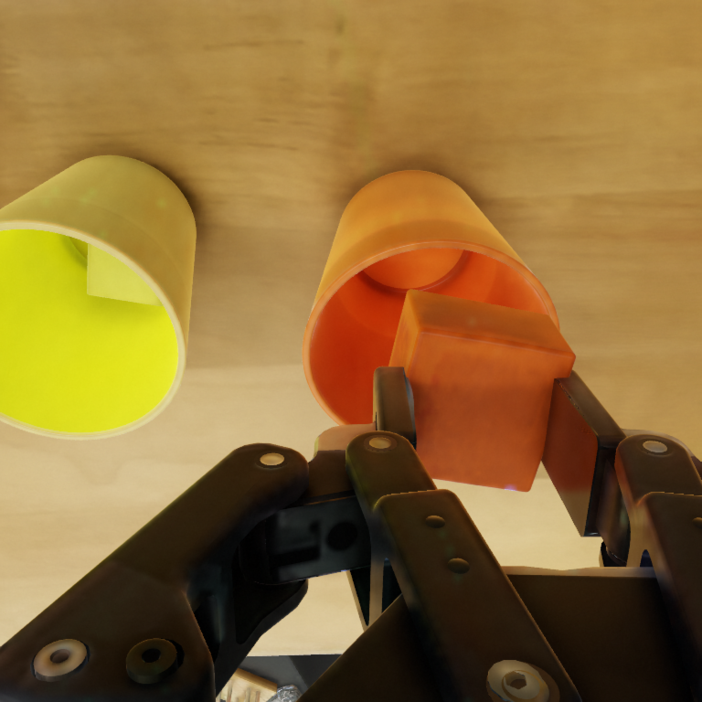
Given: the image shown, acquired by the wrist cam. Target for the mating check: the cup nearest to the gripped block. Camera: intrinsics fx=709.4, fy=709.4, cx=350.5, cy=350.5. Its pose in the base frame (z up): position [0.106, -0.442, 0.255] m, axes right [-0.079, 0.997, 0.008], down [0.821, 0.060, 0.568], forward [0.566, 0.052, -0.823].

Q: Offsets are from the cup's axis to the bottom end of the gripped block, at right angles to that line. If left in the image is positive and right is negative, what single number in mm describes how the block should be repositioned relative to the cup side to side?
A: +8 mm
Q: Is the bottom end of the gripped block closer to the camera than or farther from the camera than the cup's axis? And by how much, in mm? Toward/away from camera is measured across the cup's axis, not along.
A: closer, 13 mm
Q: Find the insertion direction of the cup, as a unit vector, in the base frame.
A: [0.00, 0.00, -1.00]
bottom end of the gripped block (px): (461, 365)
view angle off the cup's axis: 36 degrees
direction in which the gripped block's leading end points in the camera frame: [0.00, -0.38, 0.93]
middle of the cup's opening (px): (430, 357)
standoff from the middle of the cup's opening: 24 mm
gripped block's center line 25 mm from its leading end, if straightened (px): (475, 428)
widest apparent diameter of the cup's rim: 243 px
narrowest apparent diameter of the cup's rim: 196 px
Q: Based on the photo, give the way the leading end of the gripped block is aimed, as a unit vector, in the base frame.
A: [0.21, 0.03, -0.98]
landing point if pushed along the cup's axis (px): (449, 317)
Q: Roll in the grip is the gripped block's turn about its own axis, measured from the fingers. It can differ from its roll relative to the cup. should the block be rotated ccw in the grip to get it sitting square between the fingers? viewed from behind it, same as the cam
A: yes
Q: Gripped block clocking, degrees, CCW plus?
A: -10°
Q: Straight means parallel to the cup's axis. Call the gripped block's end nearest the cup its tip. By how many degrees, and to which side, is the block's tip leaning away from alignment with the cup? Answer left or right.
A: 2 degrees, left
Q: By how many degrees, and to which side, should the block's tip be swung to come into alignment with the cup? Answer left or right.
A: 2 degrees, right
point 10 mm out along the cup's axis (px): (434, 376)
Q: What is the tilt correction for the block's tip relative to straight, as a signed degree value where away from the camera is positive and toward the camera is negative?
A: -12°
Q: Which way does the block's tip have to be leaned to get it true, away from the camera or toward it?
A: Toward
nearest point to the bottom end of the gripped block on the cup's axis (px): (439, 407)
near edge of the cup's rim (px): (408, 251)
